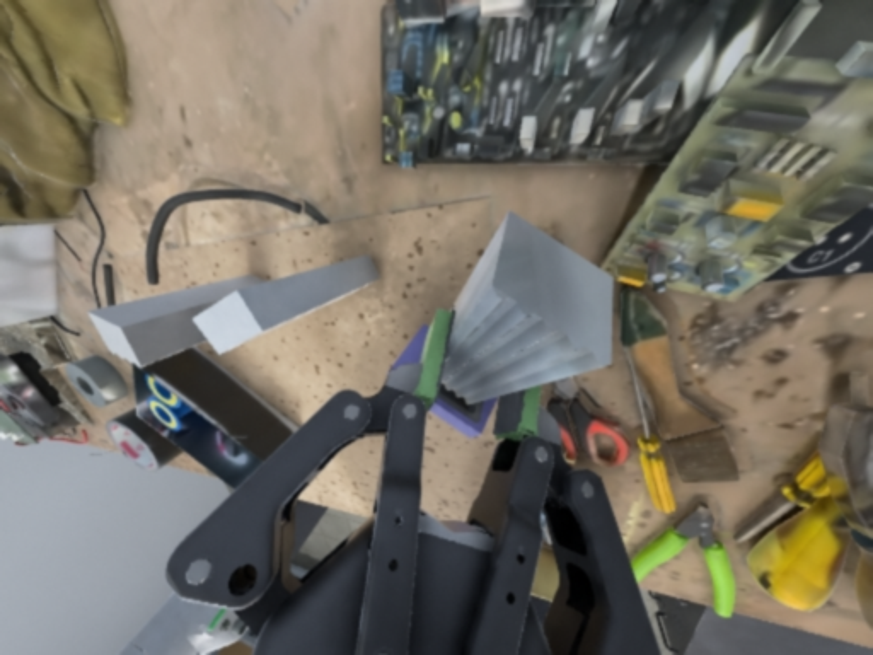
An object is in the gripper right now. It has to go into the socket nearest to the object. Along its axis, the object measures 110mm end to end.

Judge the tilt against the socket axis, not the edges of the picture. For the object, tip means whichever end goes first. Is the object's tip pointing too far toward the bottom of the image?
No
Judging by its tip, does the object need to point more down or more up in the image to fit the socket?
down
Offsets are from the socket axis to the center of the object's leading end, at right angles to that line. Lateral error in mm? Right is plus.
-3.6 mm
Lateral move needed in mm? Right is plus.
3.6 mm
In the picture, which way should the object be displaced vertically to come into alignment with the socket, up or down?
Down
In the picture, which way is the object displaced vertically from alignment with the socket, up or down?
Up
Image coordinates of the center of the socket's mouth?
[454, 377]
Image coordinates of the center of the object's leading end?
[452, 368]
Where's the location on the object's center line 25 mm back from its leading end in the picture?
[463, 359]
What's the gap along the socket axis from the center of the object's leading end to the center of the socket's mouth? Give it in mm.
Can't tell exactly at this size: roughly 0 to 16 mm. A closer look would help.
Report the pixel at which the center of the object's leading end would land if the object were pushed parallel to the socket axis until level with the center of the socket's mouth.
[449, 371]
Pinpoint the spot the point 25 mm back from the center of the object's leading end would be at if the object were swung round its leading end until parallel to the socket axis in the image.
[464, 354]
